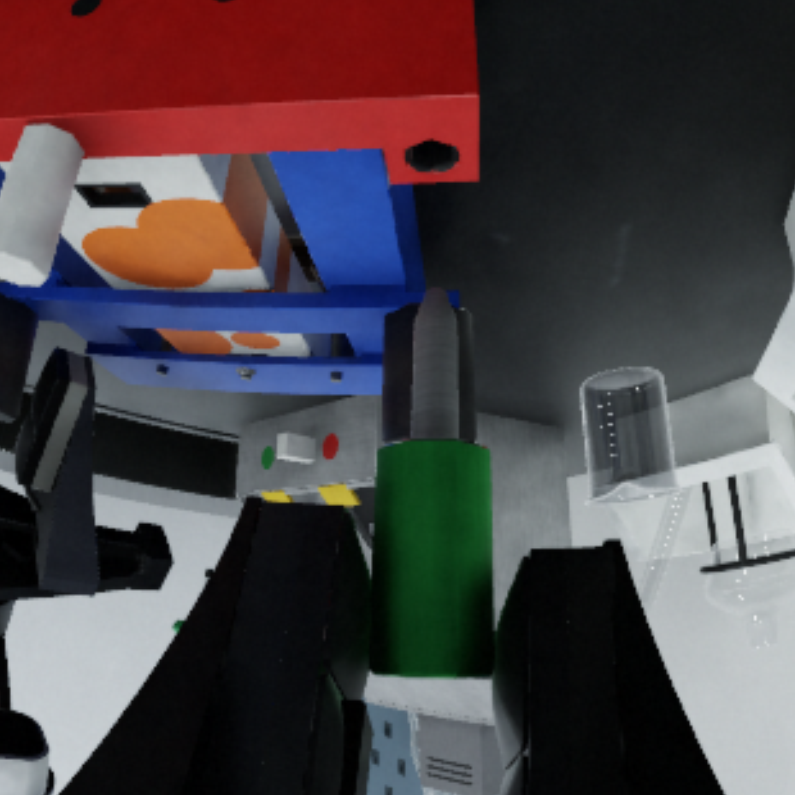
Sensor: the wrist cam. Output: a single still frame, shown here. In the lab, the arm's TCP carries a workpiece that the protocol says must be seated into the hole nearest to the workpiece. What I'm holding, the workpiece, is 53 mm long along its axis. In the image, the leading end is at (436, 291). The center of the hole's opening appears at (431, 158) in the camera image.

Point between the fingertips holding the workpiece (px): (437, 557)
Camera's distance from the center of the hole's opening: 11.7 cm
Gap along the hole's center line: 27 mm
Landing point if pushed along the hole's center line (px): (434, 142)
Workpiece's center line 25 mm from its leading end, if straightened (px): (438, 463)
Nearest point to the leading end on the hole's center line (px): (433, 303)

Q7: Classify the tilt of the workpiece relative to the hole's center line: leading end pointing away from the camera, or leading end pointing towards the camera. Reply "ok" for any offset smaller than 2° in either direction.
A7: Away

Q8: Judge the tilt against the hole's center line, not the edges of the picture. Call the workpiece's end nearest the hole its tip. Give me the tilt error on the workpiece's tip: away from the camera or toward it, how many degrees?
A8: Away from the camera, 6°

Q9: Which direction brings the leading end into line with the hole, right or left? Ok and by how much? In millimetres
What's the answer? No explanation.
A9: 0 mm

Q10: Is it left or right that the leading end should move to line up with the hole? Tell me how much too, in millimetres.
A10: 0 mm

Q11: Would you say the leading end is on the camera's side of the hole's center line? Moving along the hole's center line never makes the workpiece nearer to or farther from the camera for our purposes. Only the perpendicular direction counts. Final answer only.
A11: Yes

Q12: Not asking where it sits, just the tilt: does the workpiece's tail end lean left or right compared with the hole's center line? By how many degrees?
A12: 1° left
